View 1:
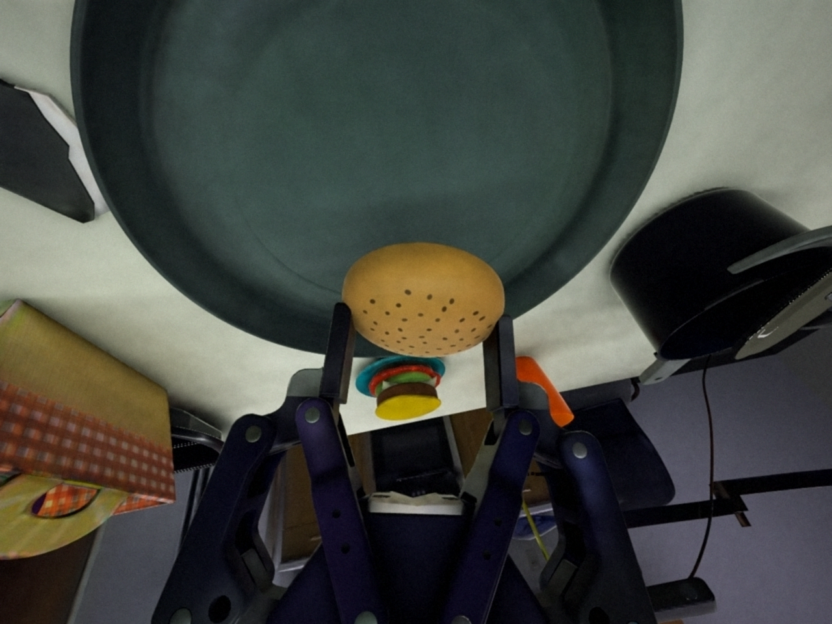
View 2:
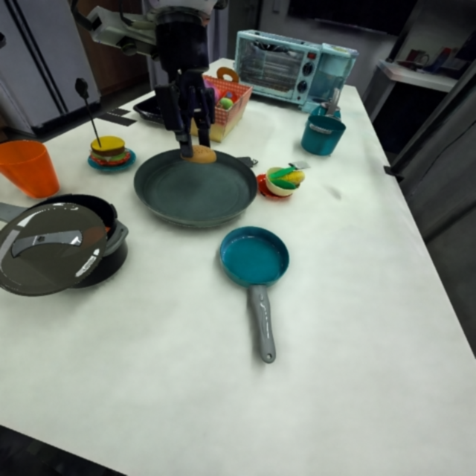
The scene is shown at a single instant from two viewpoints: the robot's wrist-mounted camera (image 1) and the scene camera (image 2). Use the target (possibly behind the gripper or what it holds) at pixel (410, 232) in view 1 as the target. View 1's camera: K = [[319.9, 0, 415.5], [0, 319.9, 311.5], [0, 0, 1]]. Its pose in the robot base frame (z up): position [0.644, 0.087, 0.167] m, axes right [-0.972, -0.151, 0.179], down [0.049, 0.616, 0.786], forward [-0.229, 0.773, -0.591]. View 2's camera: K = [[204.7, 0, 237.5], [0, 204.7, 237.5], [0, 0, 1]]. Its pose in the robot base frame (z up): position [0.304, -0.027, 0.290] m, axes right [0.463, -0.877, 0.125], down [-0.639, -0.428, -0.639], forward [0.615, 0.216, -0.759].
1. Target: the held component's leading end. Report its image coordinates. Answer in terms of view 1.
x=423, y=296
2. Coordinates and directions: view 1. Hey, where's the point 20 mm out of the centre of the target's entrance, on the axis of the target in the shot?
x=418, y=260
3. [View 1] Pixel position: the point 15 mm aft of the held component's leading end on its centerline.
x=420, y=325
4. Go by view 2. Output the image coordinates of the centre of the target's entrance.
x=199, y=177
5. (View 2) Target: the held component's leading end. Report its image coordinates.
x=198, y=158
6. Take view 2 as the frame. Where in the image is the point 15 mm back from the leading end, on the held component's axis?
x=199, y=149
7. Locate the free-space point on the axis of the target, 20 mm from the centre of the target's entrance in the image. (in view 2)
x=199, y=168
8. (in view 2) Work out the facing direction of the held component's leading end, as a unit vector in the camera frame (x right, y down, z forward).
[-0.15, 0.81, 0.57]
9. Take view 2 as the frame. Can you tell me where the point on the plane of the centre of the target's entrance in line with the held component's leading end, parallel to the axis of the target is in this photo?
x=199, y=176
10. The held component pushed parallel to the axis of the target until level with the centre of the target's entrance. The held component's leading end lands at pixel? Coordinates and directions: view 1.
x=407, y=235
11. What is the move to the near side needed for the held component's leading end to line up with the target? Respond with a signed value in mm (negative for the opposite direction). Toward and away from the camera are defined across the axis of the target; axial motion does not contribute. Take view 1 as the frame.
1
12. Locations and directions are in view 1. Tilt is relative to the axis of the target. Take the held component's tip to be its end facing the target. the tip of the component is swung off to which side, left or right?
right
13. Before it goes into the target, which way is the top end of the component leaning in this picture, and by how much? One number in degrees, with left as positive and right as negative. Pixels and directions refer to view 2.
-4°
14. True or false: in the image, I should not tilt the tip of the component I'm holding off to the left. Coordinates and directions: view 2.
True
